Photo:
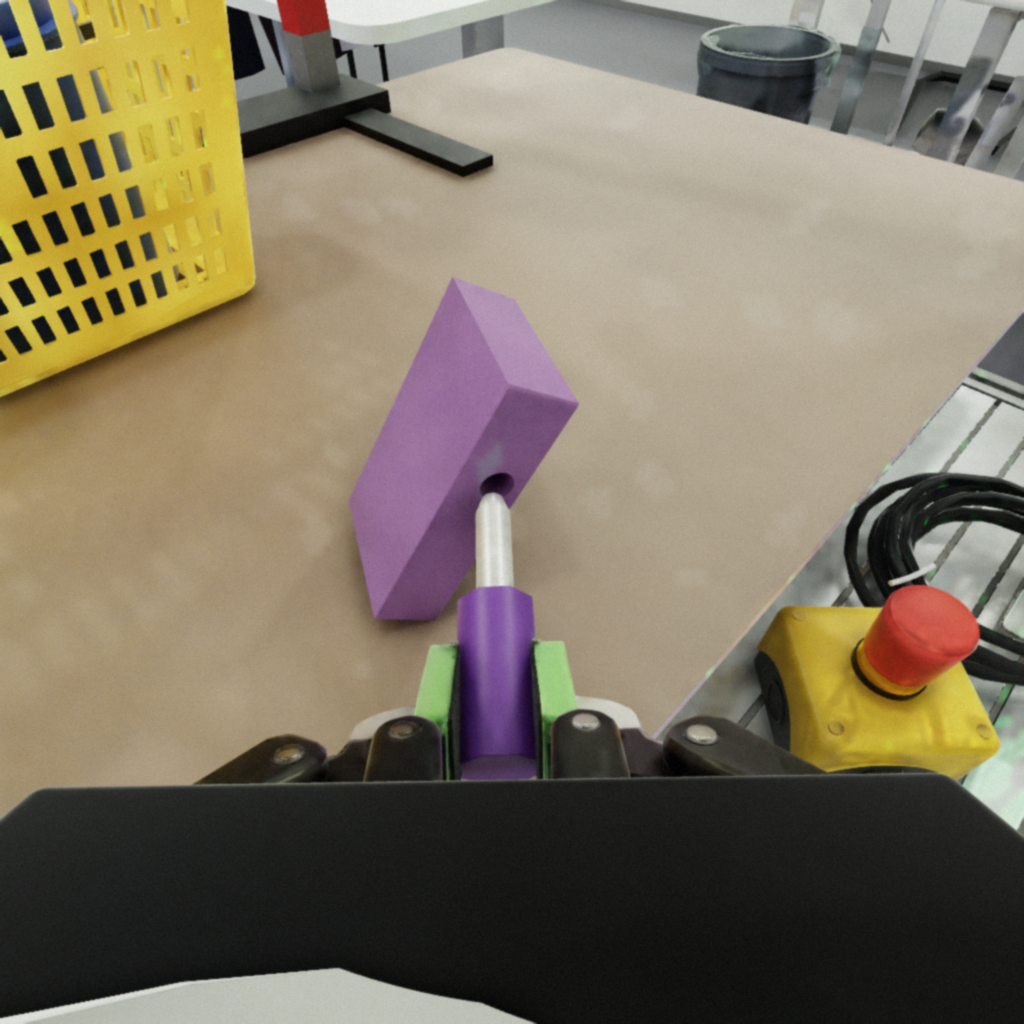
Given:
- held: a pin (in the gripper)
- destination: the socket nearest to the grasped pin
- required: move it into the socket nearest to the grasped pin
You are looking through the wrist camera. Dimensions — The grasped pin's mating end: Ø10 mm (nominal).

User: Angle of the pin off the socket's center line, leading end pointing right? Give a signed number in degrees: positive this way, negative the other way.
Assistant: 16

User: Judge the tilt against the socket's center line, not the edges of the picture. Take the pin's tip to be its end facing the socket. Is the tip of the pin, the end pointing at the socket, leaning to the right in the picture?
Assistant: Yes

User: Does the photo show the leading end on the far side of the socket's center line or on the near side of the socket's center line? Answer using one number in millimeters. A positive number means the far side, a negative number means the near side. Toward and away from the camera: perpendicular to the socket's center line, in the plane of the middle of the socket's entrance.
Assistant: -2

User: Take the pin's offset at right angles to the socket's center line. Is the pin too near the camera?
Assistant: Yes

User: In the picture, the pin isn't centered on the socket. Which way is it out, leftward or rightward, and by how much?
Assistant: Leftward, 3 mm

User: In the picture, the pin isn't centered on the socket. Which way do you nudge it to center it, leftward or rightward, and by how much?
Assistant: Rightward, 3 mm
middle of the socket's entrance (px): (497, 486)
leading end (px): (492, 498)
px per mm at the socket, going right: 3.3
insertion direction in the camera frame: [-0.31, -0.71, 0.63]
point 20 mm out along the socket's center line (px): (518, 534)
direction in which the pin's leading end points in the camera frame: [-0.04, -0.77, 0.63]
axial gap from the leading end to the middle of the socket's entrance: 6 mm
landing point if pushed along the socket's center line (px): (486, 485)
